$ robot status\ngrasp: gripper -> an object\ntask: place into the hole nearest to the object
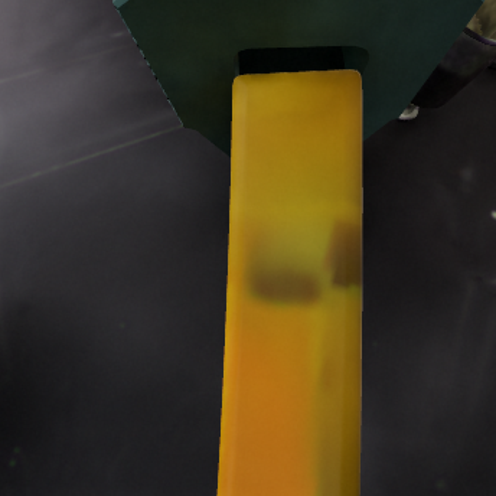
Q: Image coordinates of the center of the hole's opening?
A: (299, 79)
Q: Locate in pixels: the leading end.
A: (298, 85)
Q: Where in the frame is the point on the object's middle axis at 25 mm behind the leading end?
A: (291, 228)
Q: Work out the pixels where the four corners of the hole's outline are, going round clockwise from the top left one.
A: (229, 48), (374, 45), (351, 102), (240, 106)
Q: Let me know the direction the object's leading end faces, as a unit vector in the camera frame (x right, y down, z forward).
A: [0.05, -1.00, 0.08]
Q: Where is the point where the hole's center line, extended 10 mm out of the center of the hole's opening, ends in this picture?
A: (305, 128)
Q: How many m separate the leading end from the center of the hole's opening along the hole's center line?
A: 0.0025 m
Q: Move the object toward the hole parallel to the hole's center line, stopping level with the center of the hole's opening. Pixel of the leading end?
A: (297, 73)
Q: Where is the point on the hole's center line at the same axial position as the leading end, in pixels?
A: (301, 91)
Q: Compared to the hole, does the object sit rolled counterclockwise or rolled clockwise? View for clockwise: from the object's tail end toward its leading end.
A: Counterclockwise
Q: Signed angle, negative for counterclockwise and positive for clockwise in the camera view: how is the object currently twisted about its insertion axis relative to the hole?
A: -8.4°
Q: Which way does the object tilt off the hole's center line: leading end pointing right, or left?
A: Right
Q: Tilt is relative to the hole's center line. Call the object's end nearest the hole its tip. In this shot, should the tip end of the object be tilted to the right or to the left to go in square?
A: It should be tilted to the left.
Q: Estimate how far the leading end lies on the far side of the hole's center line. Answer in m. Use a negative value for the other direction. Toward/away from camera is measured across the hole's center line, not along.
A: -0.0016
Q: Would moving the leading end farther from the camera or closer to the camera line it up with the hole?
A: Farther
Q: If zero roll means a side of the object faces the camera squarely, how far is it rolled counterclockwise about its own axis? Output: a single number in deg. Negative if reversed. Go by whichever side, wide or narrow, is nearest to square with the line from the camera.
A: 5.0
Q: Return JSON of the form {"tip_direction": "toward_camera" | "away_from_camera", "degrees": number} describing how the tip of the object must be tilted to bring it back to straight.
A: {"tip_direction": "away_from_camera", "degrees": 9.7}
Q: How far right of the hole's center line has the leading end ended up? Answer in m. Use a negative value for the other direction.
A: -0.0003
